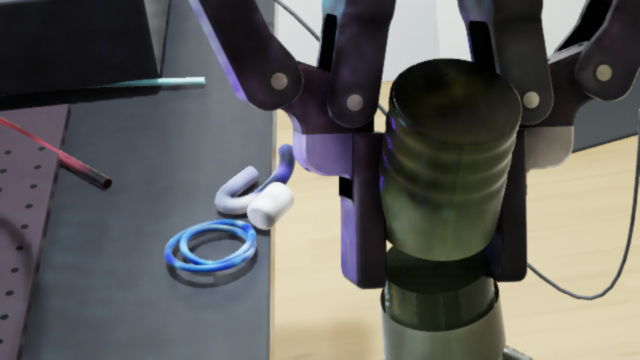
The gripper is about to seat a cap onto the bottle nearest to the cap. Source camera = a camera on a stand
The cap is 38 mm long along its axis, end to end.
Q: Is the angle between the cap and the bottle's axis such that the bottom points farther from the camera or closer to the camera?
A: farther
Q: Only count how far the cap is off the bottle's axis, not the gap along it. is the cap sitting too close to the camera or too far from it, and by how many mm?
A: too close to the camera, 2.1 mm
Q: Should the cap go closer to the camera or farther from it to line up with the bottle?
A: Farther
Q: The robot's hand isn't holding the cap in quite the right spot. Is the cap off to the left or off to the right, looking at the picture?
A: It's off to the right.
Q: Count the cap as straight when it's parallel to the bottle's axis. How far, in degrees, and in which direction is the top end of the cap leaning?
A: 12° to the right
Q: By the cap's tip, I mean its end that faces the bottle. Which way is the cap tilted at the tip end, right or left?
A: Left
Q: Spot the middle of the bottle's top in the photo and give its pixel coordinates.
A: (436, 261)
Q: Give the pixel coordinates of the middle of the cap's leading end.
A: (434, 215)
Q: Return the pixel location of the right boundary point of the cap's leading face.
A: (496, 218)
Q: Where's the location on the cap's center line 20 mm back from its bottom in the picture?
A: (445, 155)
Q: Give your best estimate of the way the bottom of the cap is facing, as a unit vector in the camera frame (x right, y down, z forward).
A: [-0.09, 0.72, 0.69]
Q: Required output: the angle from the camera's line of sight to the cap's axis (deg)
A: 46
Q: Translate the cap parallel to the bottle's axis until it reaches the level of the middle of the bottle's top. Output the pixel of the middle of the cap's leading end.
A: (439, 265)
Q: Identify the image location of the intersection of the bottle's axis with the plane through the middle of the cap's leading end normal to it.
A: (430, 211)
